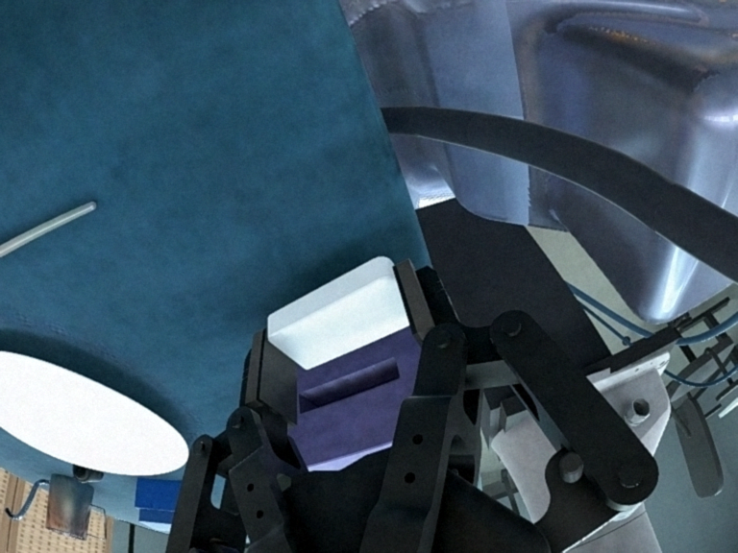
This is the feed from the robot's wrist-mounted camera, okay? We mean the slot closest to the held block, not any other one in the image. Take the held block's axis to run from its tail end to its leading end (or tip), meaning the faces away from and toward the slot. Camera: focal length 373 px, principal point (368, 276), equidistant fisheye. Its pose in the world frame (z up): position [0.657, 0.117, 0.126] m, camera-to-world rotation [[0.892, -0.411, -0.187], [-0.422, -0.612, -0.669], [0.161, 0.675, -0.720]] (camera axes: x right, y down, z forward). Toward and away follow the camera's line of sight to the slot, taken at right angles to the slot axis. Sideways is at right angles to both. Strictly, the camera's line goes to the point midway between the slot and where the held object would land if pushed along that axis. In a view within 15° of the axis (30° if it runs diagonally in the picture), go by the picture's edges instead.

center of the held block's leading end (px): (359, 336)
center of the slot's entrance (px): (346, 386)
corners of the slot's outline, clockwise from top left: (298, 393), (395, 356), (400, 378), (299, 414)
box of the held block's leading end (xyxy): [304, 298, 423, 371]
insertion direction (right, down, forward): [0.42, 0.61, 0.67]
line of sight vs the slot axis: 38 deg
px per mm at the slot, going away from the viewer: 1.6
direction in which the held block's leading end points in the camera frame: [0.43, 0.59, 0.68]
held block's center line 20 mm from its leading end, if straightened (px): (337, 310)
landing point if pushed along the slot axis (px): (388, 367)

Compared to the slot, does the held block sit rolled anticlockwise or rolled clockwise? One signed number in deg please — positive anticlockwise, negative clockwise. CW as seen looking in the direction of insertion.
1

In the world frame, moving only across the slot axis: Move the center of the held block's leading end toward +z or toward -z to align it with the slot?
+z

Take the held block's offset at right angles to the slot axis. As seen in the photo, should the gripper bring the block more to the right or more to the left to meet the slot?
It should bring it more to the left.

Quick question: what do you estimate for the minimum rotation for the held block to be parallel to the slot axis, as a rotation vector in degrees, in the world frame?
[-1, 0, -1]

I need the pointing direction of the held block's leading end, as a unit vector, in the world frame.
[0.02, -1.00, -0.02]
